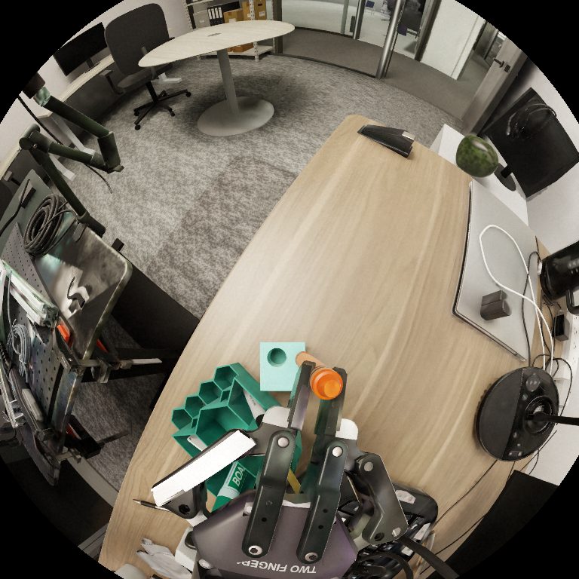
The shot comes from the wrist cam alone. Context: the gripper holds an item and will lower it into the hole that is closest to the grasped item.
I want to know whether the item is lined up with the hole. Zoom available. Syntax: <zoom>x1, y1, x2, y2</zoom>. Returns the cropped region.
<zoom>230, 310, 350, 430</zoom>
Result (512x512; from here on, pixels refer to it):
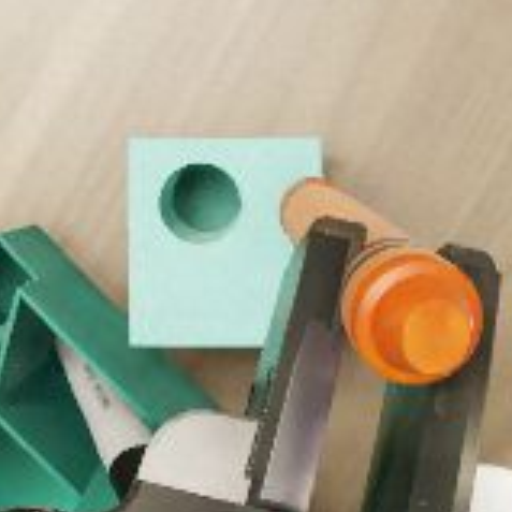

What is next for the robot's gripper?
Swing the item's back end 3° left and 4° toward the top of the picture, pivoting on its leading end. Shift the item 24.9 mm left. Then push it straight in.

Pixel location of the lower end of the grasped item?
(311, 209)

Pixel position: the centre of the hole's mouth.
(199, 203)

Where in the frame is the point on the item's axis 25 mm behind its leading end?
(325, 224)

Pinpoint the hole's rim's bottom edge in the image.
(199, 244)

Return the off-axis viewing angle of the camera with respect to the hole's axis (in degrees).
4

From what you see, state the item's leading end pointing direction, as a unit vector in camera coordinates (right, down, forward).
[-0.05, 0.18, 0.98]

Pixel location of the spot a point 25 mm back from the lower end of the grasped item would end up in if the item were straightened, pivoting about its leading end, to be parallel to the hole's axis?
(318, 216)

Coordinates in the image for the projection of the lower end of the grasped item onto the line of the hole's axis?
(196, 206)

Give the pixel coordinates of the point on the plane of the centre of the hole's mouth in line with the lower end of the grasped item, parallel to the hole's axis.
(308, 206)
